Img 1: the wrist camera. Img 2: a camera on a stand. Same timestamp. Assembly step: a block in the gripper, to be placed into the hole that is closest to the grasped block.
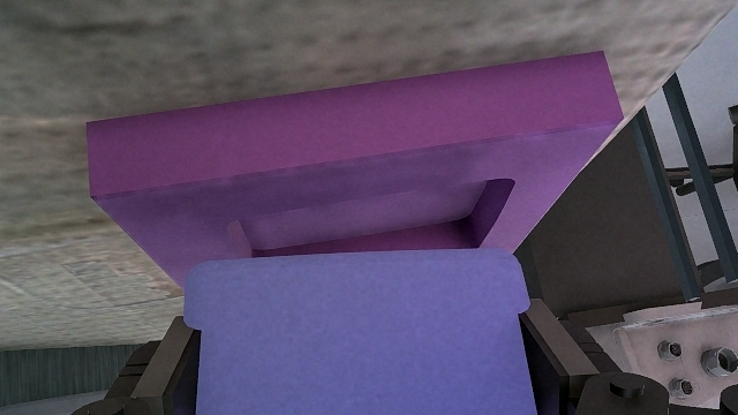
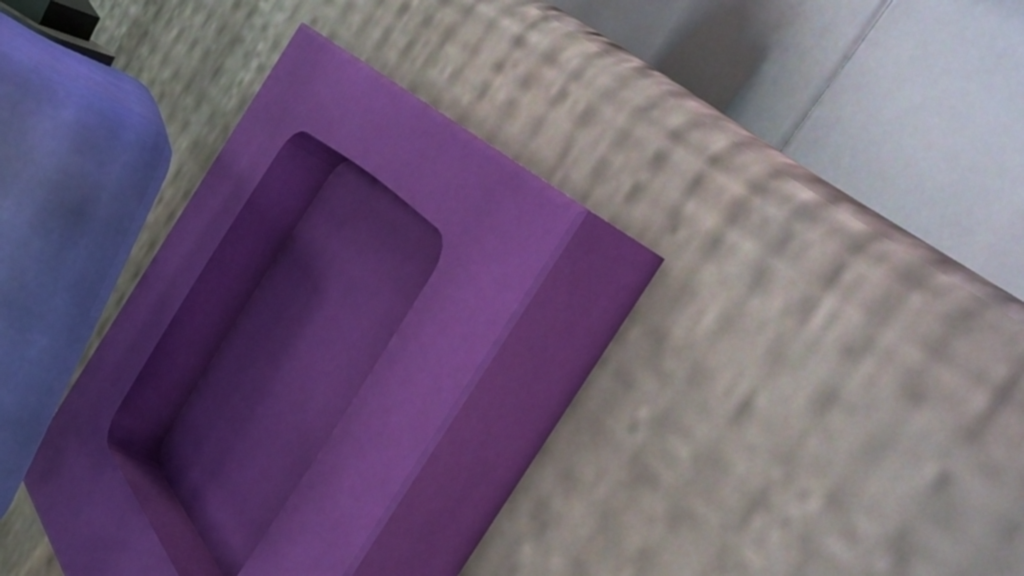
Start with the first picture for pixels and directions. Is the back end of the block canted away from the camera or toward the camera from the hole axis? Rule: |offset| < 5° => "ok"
Toward
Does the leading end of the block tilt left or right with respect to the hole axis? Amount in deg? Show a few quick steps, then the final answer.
Leading end at [356, 316]
20 mm back along its center line: [360, 396]
If it were straight, that would be at [370, 399]
The difference has a component of 9.0 px left
At about 4.29 px/mm, that's 9.0 / 4.29 = 2.1 mm
Its back end leans asin(2.1 / 20) = 6° that way, so its leading end points right
So: Right, 6°
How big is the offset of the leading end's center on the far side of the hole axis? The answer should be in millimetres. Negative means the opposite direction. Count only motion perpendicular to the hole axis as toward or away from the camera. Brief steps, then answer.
The first picture: leading end at [356, 316], hole at [371, 239]
The second picture: leading end at [85, 290], hole at [257, 347]
Let g be the gap along the axis, d the offset away from the first picture's camera, and s the offset to the right in the first picture
s ≈ -7.4 mm
In the first picture it looks 17.9 mm out along the axis: 0.96 g + 0.27 d + 0.01 s = 17.9
In the second picture it looks 31.4 mm out along the axis: 0.89 g - 0.46 d - 0.06 s = 31.4
Solving: g = 24.4 mm, d = -20.1 mm
So: -20.1
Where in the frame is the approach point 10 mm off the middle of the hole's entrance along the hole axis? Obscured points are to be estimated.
[378, 273]
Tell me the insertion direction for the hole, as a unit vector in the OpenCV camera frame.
[-0.17, -0.94, 0.31]
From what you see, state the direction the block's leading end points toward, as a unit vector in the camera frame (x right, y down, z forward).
[-0.05, -0.84, 0.53]
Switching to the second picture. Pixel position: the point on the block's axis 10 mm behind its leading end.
[31, 268]
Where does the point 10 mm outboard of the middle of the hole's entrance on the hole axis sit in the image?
[210, 324]
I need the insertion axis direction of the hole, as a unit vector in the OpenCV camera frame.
[0.71, 0.42, 0.56]
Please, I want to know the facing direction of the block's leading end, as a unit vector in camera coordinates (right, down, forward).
[0.86, 0.38, 0.34]
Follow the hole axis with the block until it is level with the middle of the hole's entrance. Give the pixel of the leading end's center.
[198, 345]
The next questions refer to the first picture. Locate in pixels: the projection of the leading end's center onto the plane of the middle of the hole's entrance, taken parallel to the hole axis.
[340, 222]
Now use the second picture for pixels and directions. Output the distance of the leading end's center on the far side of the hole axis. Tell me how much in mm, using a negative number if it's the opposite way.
21.3
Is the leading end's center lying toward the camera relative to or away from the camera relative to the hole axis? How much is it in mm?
Away, 21.3 mm
